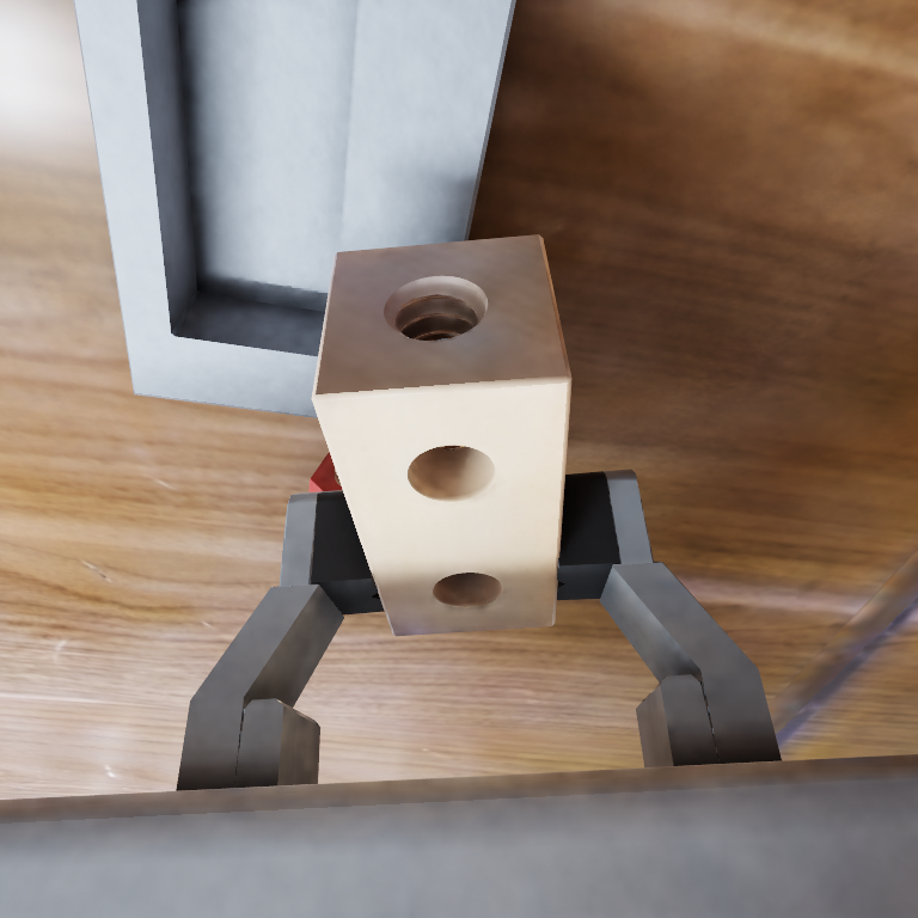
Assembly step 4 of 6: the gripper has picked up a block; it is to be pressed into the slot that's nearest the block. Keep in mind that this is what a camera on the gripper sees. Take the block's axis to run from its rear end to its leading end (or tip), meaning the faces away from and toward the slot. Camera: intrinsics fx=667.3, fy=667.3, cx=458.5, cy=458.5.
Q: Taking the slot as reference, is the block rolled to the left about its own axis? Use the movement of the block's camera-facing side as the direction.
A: Yes

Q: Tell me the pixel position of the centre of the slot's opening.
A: [250, 185]

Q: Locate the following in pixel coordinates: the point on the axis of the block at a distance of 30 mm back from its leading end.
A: [460, 539]

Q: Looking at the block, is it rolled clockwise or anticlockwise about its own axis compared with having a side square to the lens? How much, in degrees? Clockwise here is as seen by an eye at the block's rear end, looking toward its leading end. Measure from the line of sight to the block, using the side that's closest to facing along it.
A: Anticlockwise, 3°

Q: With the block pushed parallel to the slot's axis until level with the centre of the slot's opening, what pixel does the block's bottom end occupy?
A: [453, 347]

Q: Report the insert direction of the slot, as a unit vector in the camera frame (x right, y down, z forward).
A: [-0.03, -0.65, 0.76]

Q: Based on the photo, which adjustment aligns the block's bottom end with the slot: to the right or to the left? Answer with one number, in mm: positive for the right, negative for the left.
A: -40

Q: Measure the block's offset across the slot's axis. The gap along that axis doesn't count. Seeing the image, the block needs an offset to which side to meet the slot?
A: The left

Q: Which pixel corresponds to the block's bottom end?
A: [455, 396]

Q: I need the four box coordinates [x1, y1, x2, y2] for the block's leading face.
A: [333, 231, 542, 505]

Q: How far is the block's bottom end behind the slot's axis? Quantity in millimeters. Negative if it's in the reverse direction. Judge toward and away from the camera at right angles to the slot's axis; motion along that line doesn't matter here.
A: +21

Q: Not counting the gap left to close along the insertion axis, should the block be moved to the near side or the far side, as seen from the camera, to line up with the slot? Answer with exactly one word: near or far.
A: near

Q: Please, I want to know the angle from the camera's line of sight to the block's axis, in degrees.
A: 44°

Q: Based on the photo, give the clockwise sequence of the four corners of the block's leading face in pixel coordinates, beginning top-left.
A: [333, 250], [542, 231], [537, 494], [397, 505]

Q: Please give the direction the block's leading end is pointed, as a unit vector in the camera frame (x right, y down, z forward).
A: [-0.03, -0.76, 0.65]

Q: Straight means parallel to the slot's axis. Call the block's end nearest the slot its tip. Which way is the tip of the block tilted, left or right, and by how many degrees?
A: Left, 3 degrees

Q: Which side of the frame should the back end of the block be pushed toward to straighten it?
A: Left

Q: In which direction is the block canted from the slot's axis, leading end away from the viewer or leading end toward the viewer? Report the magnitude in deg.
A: Toward, 9°

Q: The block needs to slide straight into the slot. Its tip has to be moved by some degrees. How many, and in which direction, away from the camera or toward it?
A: 9 degrees, away from the camera.
